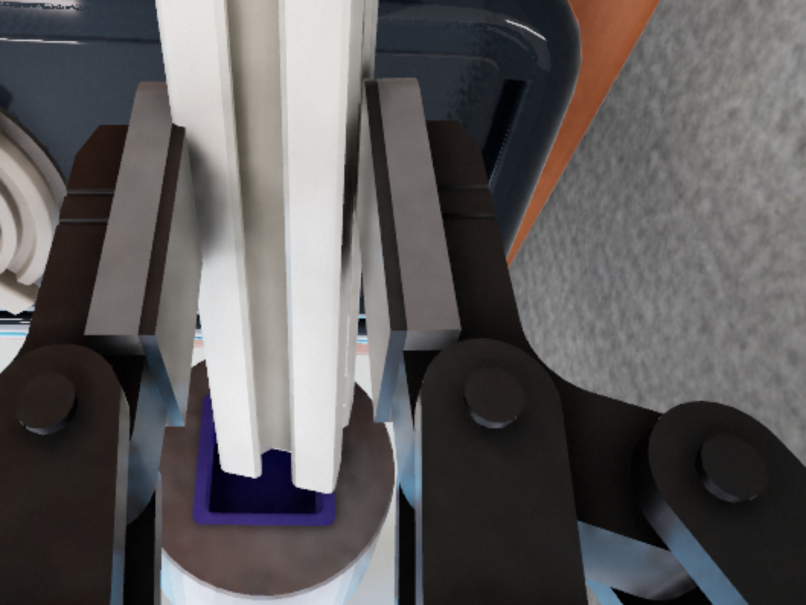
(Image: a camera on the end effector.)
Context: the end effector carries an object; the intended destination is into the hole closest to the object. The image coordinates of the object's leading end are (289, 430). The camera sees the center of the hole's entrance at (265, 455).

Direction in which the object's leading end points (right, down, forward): [0.01, 0.77, 0.63]
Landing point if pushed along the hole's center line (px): (286, 455)

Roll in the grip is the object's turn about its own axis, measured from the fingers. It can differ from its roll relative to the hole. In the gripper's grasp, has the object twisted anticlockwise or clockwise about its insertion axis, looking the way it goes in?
Clockwise

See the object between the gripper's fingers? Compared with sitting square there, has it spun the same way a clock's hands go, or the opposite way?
It has spun the same way as a clock's hands, by 13°.
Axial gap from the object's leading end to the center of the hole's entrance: 10 mm

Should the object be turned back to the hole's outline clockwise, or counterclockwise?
counterclockwise
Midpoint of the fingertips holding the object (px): (279, 167)

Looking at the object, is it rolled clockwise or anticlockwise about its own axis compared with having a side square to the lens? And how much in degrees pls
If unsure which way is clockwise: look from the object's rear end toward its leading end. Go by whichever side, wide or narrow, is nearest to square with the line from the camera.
15° clockwise

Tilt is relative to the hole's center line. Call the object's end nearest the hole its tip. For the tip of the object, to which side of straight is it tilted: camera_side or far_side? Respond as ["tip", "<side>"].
["tip", "camera_side"]

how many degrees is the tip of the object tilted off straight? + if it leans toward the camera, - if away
+5°

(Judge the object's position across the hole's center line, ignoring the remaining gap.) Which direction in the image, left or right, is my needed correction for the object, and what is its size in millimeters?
Left, 4 mm
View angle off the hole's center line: 25°

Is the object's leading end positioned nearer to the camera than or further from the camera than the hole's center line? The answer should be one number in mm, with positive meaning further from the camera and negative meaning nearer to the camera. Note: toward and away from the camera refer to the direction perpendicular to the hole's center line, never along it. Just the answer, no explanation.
1

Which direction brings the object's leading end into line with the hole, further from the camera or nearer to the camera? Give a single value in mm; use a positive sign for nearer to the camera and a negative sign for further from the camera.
1
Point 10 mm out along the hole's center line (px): (267, 431)
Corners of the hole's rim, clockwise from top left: (212, 402), (320, 405), (324, 514), (204, 512)
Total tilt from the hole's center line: 7°
